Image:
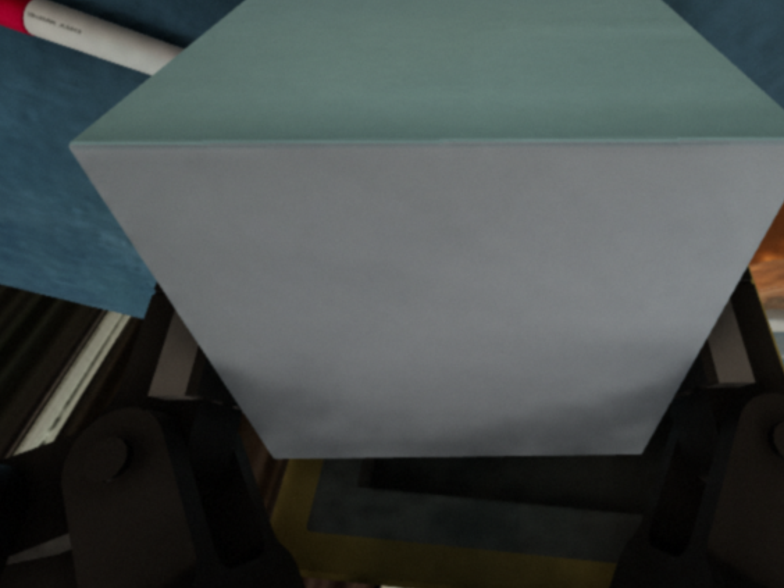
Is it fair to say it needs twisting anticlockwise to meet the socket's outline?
No
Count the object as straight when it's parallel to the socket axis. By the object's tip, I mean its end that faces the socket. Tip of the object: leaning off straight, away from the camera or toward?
Toward
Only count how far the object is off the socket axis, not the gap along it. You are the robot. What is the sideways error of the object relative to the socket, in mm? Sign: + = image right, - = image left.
-19.1 mm
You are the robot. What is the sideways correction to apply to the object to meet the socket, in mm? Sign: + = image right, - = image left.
+19.1 mm
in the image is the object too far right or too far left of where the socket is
too far left
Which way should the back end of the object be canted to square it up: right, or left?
It should be canted right.
